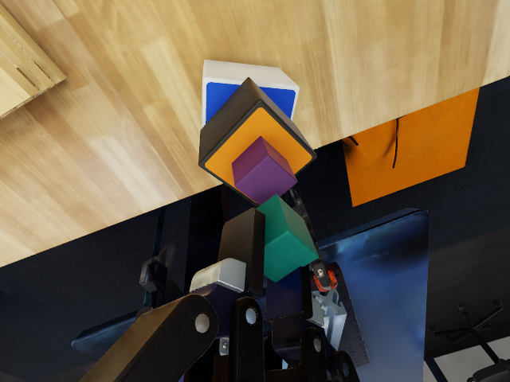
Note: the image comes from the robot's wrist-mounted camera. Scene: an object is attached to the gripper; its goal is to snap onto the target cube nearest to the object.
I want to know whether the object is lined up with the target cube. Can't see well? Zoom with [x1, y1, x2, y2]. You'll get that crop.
[220, 120, 380, 280]
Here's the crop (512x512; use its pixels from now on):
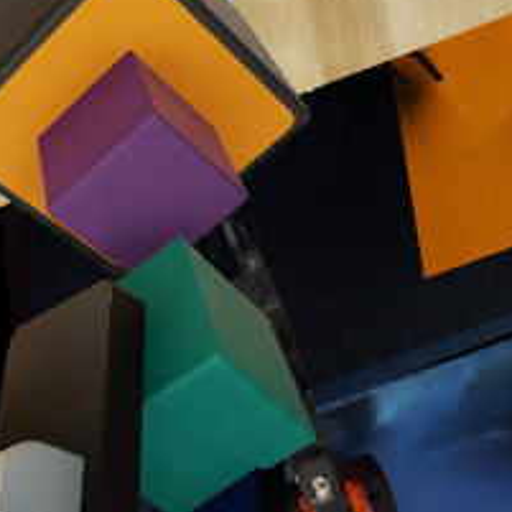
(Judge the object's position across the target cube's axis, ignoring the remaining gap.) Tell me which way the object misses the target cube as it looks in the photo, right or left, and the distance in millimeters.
Left, 3.2 millimeters
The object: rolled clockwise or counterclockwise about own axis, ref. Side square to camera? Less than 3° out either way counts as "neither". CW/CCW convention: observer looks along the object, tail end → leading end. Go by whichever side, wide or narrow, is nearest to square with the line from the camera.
counterclockwise
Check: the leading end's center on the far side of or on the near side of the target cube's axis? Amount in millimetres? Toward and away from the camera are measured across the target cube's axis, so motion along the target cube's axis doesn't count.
far side, 10.8 mm
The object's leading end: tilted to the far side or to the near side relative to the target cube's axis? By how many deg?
near side, 1°
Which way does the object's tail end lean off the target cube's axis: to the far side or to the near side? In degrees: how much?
far side, 1°
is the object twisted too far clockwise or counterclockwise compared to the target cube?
clockwise
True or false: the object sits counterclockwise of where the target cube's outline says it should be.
False.
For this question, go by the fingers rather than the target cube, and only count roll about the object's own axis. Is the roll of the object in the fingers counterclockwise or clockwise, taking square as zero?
clockwise
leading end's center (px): [164, 320]
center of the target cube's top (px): [149, 206]
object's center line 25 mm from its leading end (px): [196, 446]
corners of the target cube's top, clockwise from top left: [43, 213], [155, 111], [252, 199], [145, 287]
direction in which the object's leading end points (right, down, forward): [-0.13, -0.60, 0.79]
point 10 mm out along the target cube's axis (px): [160, 241]
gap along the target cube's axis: 16.3 mm
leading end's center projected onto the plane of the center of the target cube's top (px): [146, 258]
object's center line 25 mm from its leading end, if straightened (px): [199, 443]
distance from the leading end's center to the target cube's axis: 11.2 mm
